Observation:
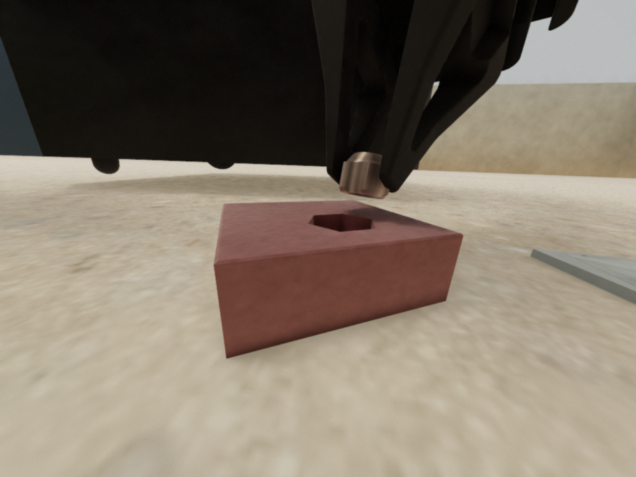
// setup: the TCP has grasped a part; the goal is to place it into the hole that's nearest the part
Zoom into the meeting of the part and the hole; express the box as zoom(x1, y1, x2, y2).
zoom(260, 130, 450, 320)
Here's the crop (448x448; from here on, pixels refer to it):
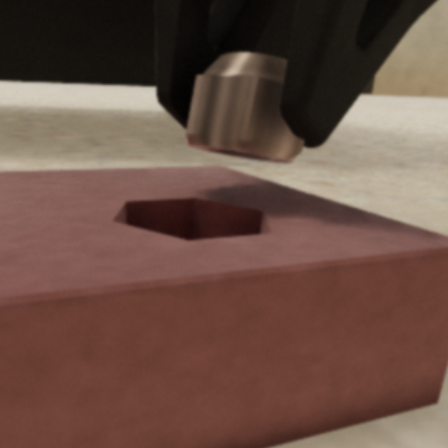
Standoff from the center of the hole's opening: 8.4 mm
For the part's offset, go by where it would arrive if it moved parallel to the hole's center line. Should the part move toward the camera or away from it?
toward
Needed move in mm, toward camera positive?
13.2 mm
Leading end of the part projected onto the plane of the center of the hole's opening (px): (234, 201)
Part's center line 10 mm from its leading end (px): (250, 96)
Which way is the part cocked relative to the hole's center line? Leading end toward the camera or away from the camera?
Toward
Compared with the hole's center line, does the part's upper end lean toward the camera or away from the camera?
Away
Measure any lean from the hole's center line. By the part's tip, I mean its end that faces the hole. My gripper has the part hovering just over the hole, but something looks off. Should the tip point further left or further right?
Further right.
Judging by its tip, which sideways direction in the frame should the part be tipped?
Right
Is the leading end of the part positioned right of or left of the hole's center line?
Right
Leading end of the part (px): (238, 154)
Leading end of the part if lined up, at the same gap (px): (195, 162)
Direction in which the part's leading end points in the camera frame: [-0.17, 0.97, 0.17]
